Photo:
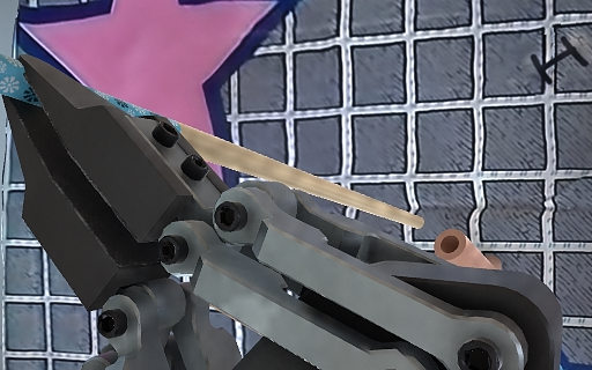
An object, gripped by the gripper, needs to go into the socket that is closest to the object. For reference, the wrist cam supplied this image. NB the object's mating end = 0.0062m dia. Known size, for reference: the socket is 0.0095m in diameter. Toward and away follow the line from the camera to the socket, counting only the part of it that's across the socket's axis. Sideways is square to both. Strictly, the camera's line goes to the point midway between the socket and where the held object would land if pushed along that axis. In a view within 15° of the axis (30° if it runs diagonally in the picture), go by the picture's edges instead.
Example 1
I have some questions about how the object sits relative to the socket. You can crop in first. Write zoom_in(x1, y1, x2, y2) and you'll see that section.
zoom_in(360, 160, 480, 280)
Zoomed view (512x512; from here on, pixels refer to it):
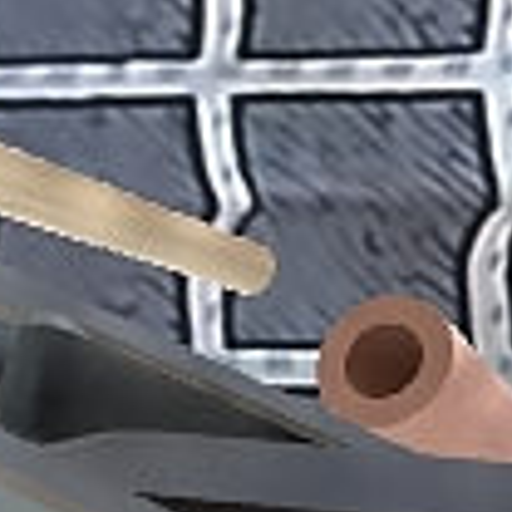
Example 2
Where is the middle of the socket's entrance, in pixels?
(383, 360)
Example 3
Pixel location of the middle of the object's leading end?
(255, 270)
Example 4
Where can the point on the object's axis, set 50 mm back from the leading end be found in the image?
(27, 188)
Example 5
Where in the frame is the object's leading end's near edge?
(273, 286)
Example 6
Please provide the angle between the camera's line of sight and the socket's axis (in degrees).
34.3 deg
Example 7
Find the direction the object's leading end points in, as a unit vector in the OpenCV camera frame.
[0.60, 0.21, 0.77]
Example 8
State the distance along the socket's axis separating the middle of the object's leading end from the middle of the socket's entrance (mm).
18.6 mm
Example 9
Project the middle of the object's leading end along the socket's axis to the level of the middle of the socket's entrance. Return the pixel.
(325, 338)
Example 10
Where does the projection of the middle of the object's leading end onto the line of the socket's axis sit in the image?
(315, 291)
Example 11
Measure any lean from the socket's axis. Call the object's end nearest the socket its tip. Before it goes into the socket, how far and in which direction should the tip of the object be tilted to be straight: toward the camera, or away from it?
12.1° toward the camera
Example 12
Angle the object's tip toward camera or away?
toward
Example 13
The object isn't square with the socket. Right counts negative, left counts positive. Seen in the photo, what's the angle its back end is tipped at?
11.6°
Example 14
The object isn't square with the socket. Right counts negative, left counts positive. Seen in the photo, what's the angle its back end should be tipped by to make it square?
-11.6°
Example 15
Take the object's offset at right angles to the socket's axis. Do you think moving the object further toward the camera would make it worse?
No
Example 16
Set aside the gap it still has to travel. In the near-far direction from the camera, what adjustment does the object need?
Move it nearer the camera.
